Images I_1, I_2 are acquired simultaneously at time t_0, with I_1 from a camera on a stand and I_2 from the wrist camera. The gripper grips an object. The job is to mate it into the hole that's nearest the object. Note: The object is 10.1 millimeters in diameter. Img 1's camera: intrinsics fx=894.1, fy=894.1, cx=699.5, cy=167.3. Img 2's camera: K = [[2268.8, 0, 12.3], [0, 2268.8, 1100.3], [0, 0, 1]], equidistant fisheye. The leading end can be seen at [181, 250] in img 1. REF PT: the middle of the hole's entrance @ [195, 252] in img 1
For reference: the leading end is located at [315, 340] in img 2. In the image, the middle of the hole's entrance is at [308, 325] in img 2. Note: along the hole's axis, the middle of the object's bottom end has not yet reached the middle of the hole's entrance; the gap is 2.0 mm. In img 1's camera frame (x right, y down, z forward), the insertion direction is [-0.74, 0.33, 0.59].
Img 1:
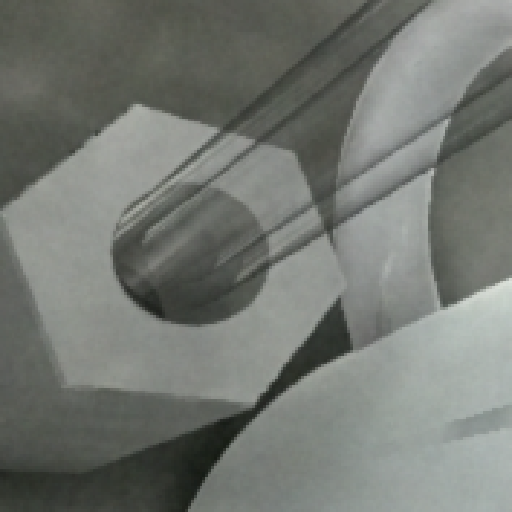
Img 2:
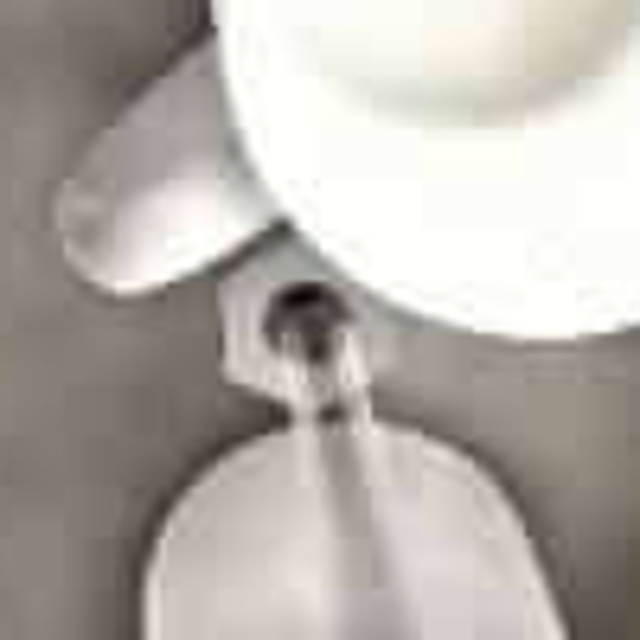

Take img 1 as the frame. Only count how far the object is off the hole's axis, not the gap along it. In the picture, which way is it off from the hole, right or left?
left
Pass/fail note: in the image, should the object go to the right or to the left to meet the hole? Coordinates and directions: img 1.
To the right
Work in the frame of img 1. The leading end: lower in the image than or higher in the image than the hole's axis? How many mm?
lower, 0.9 mm
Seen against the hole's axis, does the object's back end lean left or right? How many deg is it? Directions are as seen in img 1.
left, 1°
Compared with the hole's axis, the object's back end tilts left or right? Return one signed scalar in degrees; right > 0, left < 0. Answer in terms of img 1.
-1
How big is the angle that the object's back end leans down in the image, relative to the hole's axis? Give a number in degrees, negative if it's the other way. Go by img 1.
-1
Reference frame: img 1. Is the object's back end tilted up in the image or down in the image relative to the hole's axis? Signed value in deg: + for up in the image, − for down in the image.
1
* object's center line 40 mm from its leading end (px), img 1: [449, 53]
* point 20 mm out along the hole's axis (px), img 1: [305, 179]
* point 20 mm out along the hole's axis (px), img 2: [320, 376]
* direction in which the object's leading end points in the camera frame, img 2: [0.04, -0.65, 0.76]
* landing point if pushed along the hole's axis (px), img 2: [314, 336]
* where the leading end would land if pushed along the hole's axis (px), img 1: [172, 256]
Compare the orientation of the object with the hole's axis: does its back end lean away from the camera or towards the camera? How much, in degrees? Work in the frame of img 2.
0°
